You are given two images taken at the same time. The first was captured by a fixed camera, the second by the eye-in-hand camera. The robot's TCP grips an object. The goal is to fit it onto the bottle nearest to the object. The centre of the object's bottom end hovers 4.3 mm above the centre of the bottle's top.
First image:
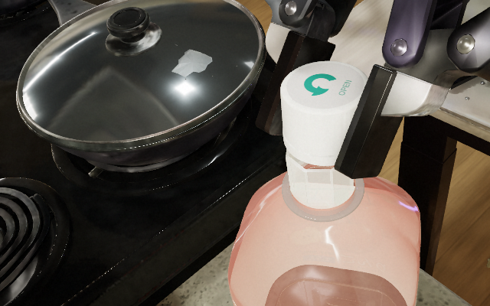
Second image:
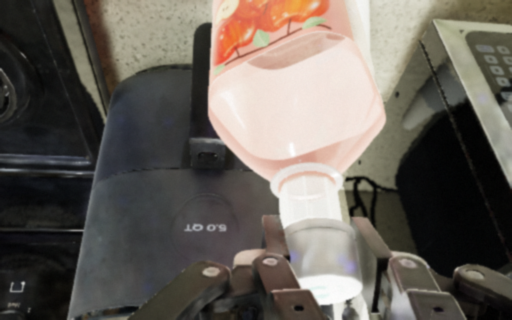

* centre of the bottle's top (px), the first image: (319, 147)
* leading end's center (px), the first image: (326, 135)
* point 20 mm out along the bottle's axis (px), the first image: (316, 107)
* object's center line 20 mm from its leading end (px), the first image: (325, 91)
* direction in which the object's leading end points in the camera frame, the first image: [0.12, 0.73, 0.68]
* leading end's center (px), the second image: (316, 236)
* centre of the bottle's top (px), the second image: (311, 230)
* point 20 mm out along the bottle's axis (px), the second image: (317, 276)
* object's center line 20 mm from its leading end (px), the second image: (321, 283)
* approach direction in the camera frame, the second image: [-0.03, -0.81, 0.58]
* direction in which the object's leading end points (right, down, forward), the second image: [-0.01, -0.77, 0.64]
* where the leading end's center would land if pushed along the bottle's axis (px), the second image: (315, 227)
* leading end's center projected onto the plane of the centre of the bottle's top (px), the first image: (326, 144)
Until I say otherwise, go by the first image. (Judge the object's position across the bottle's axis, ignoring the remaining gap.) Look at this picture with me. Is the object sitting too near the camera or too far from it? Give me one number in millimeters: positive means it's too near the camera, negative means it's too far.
-1.3 mm
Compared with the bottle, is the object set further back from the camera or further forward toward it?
Further back
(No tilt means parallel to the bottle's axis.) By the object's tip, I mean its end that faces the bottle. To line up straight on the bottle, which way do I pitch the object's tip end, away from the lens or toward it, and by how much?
Away from the lens, 4°
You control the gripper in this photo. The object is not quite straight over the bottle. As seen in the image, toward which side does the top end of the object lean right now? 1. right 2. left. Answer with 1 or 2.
1
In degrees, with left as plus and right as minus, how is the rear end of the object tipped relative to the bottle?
-2°
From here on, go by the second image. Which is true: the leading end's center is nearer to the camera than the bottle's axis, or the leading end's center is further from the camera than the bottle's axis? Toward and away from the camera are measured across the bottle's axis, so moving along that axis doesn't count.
nearer
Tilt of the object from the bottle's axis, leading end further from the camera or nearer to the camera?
further
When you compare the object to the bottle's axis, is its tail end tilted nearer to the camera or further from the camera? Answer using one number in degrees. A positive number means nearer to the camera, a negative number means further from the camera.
4
